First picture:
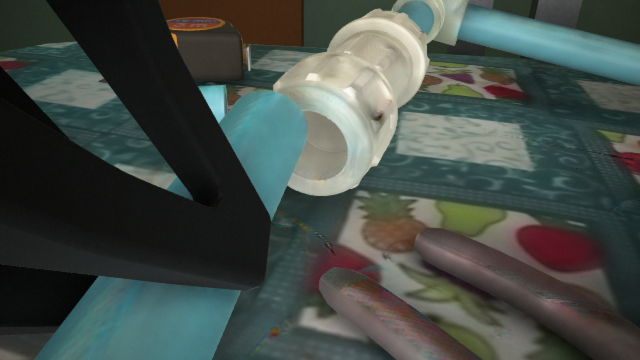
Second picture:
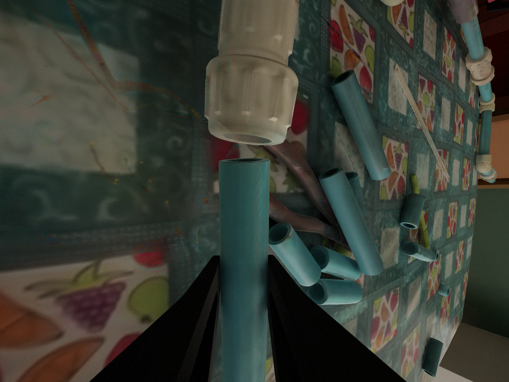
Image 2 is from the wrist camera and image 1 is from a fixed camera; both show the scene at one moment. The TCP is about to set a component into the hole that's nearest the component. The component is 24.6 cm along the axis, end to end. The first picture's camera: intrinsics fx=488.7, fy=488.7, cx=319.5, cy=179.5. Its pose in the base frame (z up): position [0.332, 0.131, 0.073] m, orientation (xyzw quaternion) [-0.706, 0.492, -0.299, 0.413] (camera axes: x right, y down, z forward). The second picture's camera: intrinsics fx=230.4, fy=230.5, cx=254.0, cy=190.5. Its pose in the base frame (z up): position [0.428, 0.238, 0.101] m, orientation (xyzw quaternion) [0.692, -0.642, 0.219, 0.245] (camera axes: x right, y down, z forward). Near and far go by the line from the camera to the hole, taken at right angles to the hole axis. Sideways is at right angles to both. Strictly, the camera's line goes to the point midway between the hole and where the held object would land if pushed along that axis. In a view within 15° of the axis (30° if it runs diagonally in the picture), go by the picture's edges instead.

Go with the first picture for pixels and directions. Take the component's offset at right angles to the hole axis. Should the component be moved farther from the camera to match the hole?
Yes
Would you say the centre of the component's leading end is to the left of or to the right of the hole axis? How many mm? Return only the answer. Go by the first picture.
Left, 12 mm
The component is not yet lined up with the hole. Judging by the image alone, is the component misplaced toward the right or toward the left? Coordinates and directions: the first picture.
Toward the left
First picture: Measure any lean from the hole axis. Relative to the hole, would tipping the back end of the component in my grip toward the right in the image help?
No
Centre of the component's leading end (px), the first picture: (269, 125)
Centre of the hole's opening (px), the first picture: (309, 146)
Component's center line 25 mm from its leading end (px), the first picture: (238, 177)
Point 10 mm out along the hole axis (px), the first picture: (295, 163)
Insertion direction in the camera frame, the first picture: [0.34, -0.49, 0.80]
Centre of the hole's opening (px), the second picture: (247, 139)
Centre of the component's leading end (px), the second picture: (244, 158)
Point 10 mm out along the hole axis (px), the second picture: (244, 160)
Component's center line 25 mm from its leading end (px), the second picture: (244, 217)
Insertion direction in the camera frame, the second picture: [0.11, -0.99, -0.05]
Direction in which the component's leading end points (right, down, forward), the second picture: [0.01, -0.98, -0.18]
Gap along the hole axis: 10 mm
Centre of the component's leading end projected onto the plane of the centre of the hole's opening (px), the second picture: (247, 134)
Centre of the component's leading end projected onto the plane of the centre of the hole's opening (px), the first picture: (284, 111)
